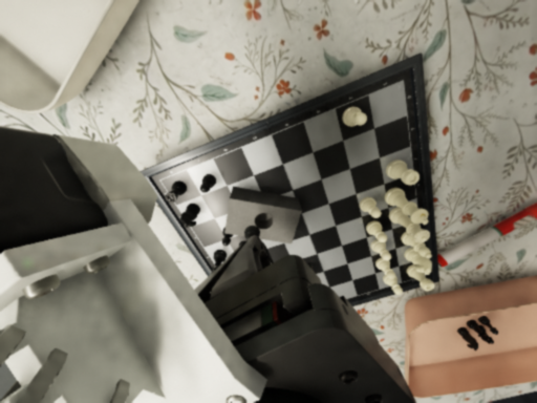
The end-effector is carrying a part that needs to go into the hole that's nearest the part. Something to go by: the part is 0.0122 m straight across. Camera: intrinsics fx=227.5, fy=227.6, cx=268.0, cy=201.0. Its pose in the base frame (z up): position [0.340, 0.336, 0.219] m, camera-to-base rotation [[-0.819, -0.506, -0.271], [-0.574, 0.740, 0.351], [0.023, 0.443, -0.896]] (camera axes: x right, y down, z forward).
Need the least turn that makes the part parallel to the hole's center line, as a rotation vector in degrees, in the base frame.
[0, -1, 0]

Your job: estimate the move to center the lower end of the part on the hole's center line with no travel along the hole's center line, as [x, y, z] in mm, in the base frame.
[-9.6, -2.1, 0.0]

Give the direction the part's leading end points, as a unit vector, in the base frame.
[-0.01, 0.01, -1.00]

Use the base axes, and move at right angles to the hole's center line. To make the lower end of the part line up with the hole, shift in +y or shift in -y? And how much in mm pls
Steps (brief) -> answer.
Move right ≈ 9.2 mm, along [-0.84, -0.54, 0.00]
Move away from the camera ≈ 3.4 mm, along [-0.54, 0.84, 0.00]
y: 9.2 × -0.54 + 3.4 × 0.84 = -2.1 mm
=> -y, 2.1 mm

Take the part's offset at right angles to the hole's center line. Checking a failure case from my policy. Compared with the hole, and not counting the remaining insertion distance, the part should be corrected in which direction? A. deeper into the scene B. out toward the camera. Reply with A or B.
A

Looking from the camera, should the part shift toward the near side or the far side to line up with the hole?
Far side
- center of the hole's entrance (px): [263, 221]
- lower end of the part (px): [252, 231]
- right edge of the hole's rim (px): [273, 221]
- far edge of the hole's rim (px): [263, 229]
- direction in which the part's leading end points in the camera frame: [-0.02, -0.43, 0.90]
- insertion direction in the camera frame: [-0.02, -0.44, 0.90]
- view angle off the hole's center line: 31 degrees
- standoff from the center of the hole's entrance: 21.9 mm
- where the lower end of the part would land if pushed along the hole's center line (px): [253, 217]
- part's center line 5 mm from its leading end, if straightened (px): [252, 235]
